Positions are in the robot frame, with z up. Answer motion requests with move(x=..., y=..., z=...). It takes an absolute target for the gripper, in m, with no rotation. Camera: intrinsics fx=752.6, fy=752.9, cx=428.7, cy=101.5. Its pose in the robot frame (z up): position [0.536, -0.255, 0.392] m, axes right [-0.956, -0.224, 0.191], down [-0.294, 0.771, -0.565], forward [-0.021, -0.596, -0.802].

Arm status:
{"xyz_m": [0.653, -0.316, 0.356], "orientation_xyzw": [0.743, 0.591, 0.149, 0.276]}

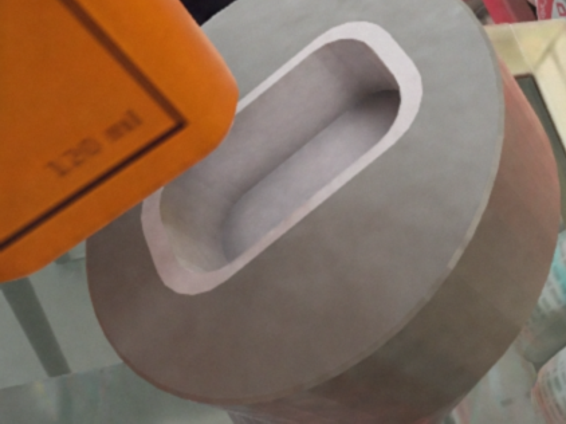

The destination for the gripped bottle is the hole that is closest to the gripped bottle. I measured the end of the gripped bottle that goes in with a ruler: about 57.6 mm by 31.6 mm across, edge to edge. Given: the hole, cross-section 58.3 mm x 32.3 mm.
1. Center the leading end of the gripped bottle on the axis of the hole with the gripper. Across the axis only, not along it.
move(x=0.640, y=-0.330, z=0.368)
